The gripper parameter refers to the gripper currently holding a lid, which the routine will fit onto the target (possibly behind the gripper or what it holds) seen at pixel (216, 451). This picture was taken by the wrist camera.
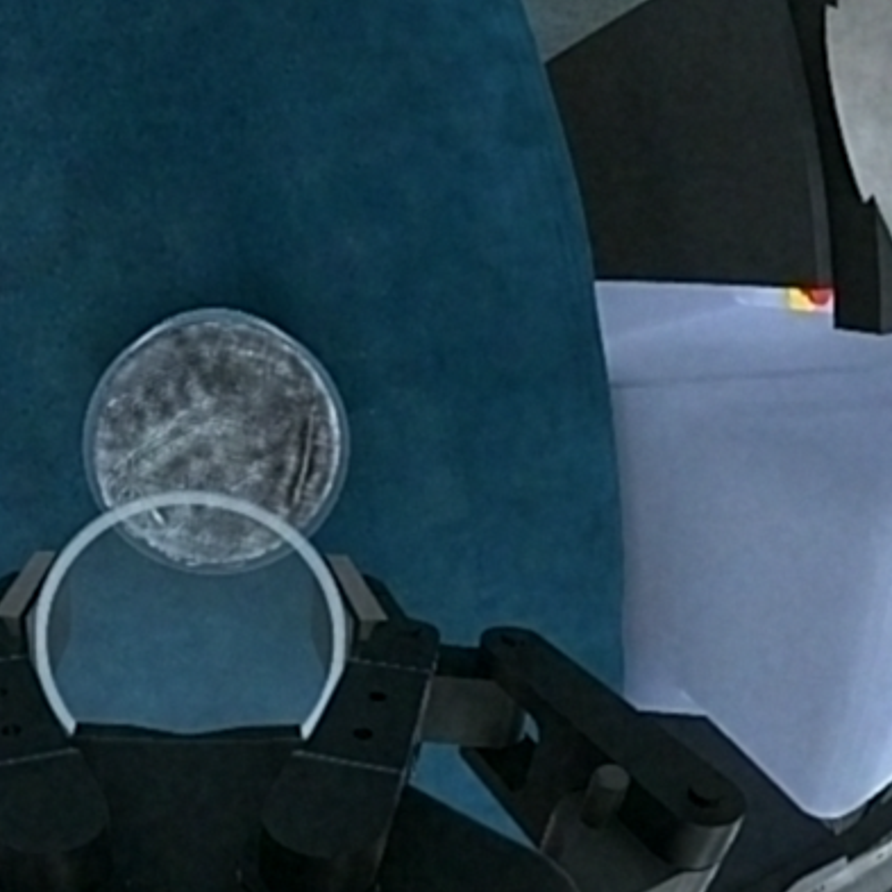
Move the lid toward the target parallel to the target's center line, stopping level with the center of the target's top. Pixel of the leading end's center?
[192, 590]
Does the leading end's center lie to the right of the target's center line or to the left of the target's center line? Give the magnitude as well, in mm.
4.4 mm left
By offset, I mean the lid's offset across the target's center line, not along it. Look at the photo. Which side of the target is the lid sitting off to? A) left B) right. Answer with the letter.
A
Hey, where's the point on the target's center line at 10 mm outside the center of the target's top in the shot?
[216, 463]
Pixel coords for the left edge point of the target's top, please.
[81, 447]
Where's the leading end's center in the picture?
[190, 638]
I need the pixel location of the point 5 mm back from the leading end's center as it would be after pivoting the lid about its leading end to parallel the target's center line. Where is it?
[189, 651]
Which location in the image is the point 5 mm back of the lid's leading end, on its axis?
[189, 645]
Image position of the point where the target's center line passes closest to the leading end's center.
[217, 480]
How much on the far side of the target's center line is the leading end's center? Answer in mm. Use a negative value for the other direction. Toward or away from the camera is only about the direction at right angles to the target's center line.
32.7
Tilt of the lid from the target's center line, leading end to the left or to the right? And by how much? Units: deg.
1° left
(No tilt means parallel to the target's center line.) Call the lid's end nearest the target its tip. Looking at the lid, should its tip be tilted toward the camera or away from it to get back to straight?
toward
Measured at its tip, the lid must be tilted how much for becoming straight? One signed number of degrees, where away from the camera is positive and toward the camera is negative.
-15°
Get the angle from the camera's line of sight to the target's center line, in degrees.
14
